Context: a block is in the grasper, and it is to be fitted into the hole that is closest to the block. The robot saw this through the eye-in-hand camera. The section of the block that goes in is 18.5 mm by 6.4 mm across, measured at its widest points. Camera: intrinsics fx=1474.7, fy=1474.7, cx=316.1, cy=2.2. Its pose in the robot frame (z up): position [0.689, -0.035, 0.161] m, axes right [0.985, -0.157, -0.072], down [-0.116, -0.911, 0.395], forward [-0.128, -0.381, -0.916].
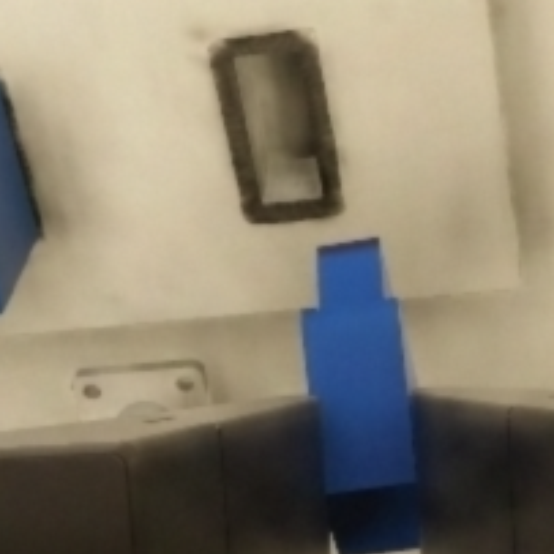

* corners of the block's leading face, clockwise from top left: (316, 246), (378, 236), (408, 358), (350, 367)
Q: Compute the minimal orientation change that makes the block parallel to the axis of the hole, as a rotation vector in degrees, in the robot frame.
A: [-12, -3, 0]
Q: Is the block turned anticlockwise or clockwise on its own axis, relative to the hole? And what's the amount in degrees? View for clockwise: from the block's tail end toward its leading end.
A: anticlockwise, 2°
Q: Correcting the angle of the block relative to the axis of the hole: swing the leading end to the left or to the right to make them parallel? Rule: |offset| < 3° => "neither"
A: right
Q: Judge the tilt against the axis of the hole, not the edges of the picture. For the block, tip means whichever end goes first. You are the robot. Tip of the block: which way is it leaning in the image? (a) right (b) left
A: b
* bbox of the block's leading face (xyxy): [316, 236, 408, 367]
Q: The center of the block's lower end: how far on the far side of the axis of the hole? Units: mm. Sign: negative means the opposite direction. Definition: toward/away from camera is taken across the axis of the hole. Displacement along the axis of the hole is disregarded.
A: +9.8
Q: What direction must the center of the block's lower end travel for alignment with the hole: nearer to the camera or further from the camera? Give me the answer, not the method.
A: nearer
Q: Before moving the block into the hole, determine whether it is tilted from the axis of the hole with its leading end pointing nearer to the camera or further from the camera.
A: nearer
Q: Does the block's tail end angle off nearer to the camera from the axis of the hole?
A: no
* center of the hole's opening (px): (278, 130)
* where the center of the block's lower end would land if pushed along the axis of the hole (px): (370, 218)
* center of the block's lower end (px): (363, 304)
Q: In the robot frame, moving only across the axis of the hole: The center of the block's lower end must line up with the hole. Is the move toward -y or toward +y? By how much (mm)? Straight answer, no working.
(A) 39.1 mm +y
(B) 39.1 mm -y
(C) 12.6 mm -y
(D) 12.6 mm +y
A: D
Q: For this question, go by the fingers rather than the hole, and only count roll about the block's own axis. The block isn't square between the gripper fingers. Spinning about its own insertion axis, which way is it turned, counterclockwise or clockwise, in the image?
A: counterclockwise
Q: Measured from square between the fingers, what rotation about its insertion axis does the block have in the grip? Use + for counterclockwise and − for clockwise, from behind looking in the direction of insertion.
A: 8°
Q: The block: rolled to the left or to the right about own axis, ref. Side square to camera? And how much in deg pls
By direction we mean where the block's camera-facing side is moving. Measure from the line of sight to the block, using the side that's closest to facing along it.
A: left, 8°
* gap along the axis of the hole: 17.0 mm
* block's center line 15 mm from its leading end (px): (371, 419)
